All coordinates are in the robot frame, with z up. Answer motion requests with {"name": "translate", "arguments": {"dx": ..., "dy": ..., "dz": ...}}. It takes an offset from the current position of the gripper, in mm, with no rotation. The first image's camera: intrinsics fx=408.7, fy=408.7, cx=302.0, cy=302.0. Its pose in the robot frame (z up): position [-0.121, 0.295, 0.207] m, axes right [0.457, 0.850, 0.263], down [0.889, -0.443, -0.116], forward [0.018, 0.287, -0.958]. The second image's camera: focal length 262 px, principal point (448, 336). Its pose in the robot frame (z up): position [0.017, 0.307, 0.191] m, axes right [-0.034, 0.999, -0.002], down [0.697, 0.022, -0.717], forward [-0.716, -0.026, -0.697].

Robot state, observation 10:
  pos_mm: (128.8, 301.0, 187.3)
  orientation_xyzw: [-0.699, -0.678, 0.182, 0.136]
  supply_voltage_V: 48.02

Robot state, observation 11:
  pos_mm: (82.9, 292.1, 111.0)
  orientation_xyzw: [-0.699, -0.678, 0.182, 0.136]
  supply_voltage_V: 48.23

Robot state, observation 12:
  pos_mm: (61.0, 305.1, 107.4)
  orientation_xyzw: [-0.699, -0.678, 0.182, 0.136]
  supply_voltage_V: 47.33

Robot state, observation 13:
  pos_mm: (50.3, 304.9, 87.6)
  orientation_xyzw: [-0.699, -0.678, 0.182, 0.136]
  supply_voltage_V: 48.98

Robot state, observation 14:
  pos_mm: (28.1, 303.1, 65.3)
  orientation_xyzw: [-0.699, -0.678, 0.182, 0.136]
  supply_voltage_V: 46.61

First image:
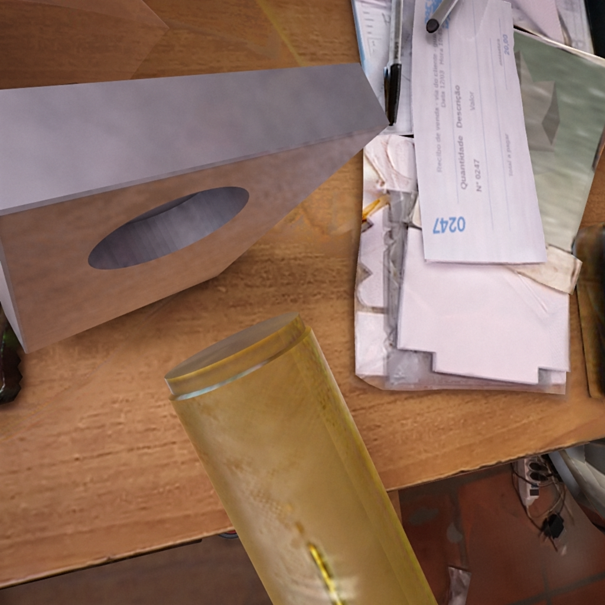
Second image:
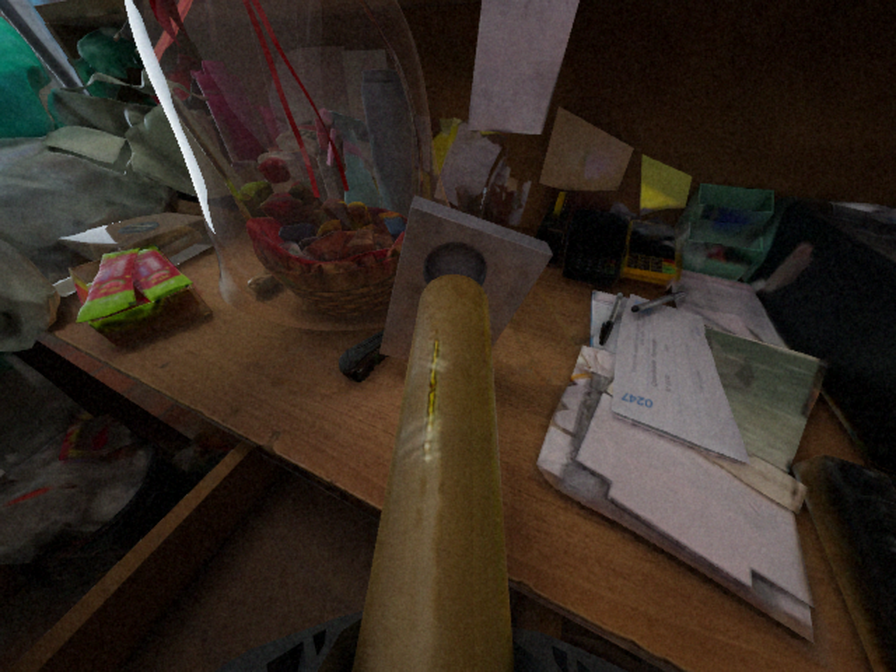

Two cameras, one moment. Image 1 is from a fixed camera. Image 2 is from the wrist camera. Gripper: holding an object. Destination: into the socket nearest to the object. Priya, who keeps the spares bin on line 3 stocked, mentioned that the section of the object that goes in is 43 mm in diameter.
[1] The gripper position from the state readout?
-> (28.1, 303.1, 65.3)
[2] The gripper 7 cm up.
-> {"name": "translate", "arguments": {"dx": 0.0, "dy": 0.0, "dz": 70.0}}
